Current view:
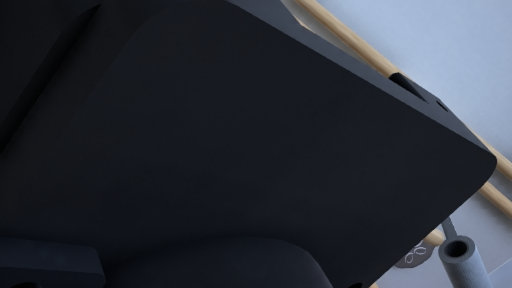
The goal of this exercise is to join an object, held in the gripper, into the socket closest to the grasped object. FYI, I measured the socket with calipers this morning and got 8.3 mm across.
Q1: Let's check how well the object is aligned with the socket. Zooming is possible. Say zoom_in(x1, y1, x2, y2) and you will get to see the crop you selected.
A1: zoom_in(390, 188, 490, 288)
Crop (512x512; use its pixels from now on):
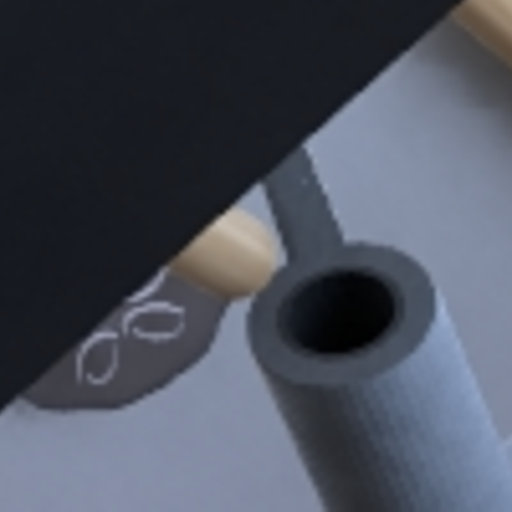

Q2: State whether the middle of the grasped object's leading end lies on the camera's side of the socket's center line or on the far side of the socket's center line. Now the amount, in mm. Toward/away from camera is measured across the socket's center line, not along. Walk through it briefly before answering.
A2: Leading end at (244, 263), socket at (340, 312)
Gap along the axis ≈ 4.2 mm
Pushed straight in, it lands at (260, 298)
Its miss has a component of 41.0 px away from the camera
Scale that way ≈ 9.44 px/mm
Offset = 41.0 / 9.44 = 4.3 mm
=> 4.3 mm to the far side

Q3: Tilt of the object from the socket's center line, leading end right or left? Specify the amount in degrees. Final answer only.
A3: 22 deg right

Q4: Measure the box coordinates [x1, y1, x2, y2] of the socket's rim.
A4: [286, 272, 395, 354]

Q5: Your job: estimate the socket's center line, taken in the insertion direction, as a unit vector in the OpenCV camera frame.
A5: [0.45, 0.75, 0.48]

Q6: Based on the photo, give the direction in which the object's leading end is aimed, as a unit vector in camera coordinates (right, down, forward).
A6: [0.74, 0.43, 0.52]

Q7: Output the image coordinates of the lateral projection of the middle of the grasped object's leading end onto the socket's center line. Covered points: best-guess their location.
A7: (324, 277)
